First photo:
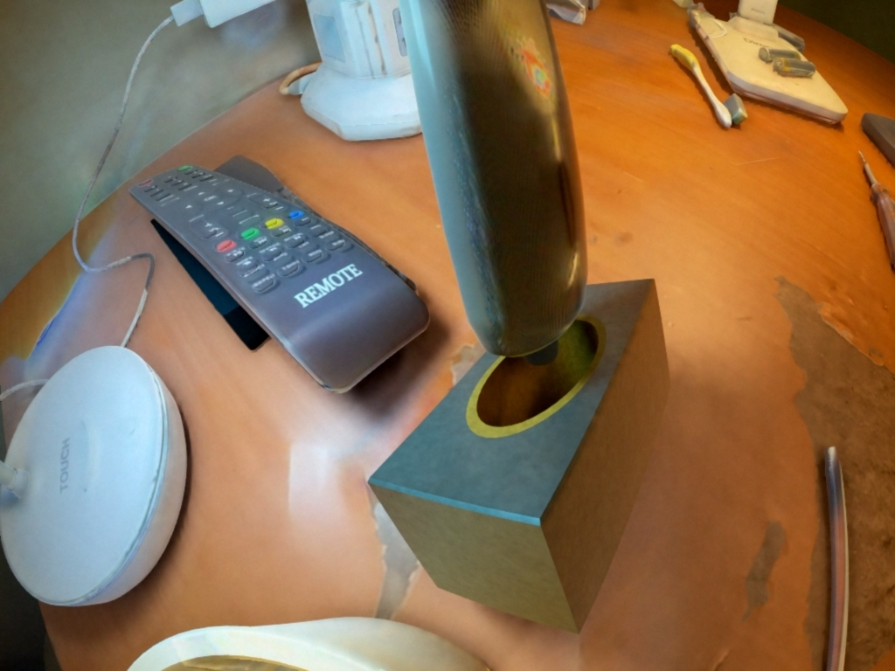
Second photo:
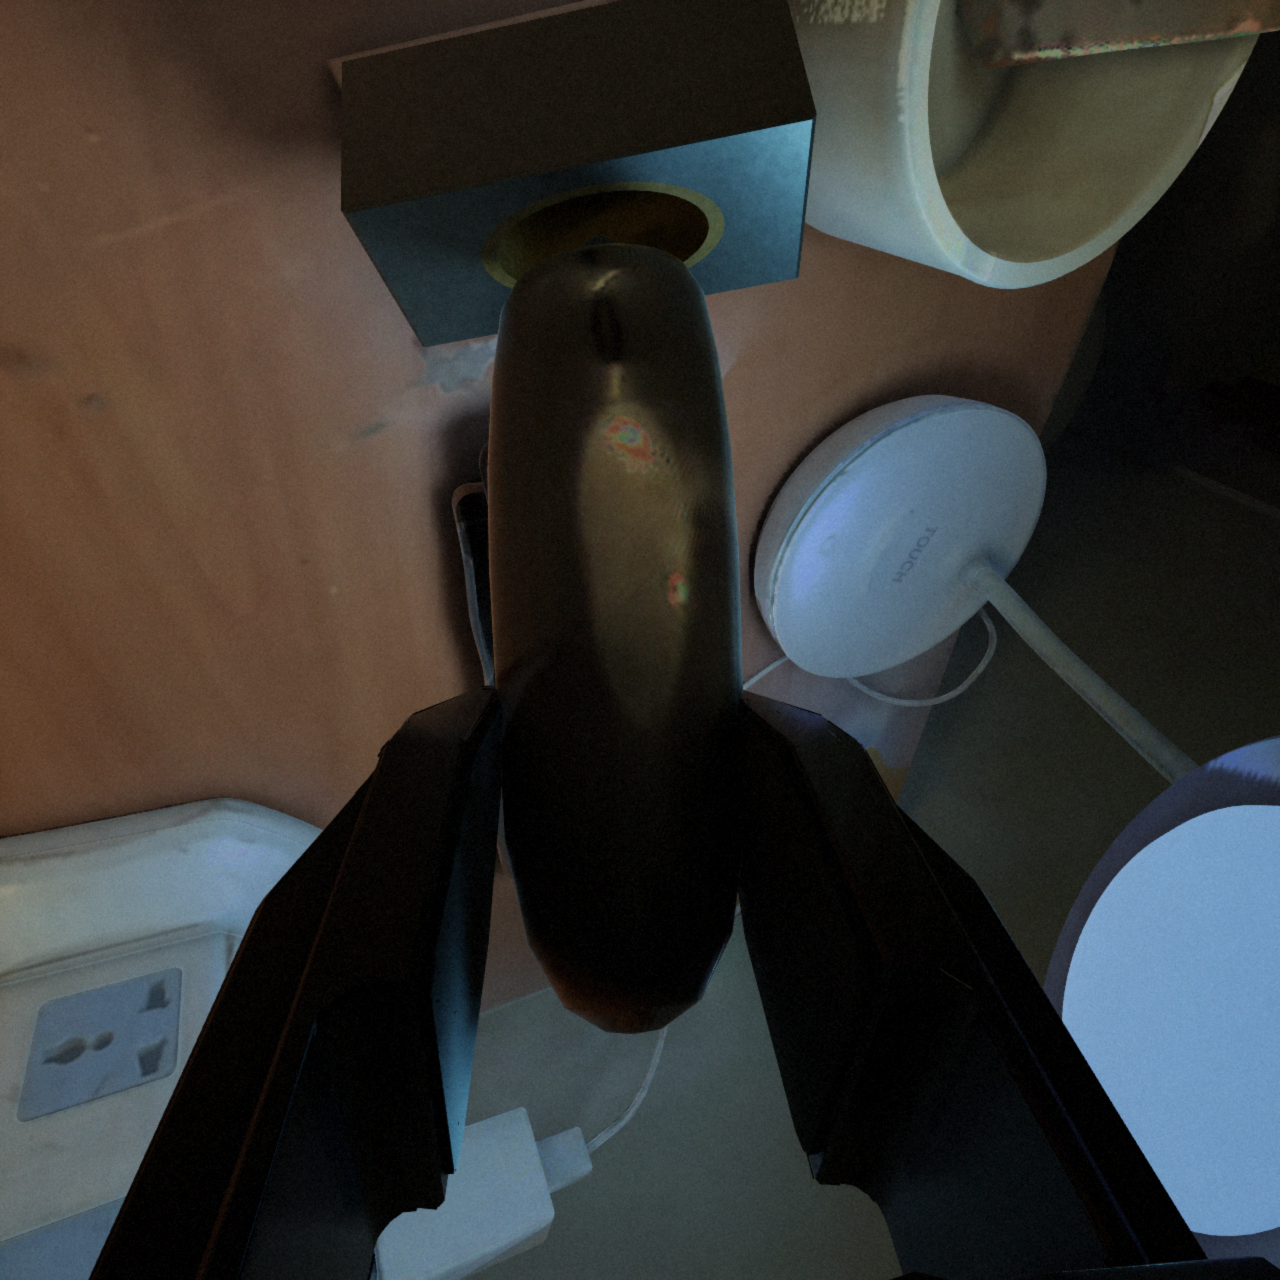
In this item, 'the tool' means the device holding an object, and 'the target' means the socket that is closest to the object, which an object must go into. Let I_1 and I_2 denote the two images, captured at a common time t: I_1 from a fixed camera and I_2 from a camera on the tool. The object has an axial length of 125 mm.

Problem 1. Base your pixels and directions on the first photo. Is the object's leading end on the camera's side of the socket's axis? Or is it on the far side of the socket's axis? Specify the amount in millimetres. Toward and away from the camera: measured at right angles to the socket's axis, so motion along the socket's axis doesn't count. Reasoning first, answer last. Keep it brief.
The first photo: leading end at (541, 357), socket at (541, 365)
The second photo: leading end at (599, 251), socket at (602, 244)
Let g be the gap along the axis, d the offset away from the first photo's camera, and s the offset to the right in the first photo
s ≈ 0.5 mm
In the first photo it looks 1.6 mm out along the axis: 0.87 g + 0.49 d = 1.6
In the second photo it looks -0.7 mm across the axis (right is positive): -0.81 d - 0.58 s = -0.7
Solving: g = 1.6 mm, d = 0.5 mm
Answer: Far side, 0.5 mm
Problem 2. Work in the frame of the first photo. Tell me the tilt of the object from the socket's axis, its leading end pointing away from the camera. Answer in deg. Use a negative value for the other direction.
2
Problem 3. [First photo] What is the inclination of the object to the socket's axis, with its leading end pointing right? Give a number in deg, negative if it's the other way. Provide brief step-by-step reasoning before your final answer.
Leading end at (541, 357)
50 mm back along its center line: (500, 97)
If it were straight, that would be at (456, 109)
The difference has a component of 44.4 px right
At about 5.84 px/mm, that's 44.4 / 5.84 = 7.6 mm
Its back end leans asin(7.6 / 50) = 9° that way, so its leading end points left
Answer: -9
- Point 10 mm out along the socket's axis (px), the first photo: (528, 322)
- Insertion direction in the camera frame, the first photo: [0.35, 0.86, 0.36]
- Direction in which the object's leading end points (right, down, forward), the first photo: [0.20, 0.88, 0.43]
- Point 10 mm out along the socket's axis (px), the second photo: (608, 288)
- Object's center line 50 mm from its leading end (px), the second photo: (609, 472)
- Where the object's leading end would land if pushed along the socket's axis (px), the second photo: (598, 244)
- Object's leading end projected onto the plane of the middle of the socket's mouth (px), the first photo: (543, 363)
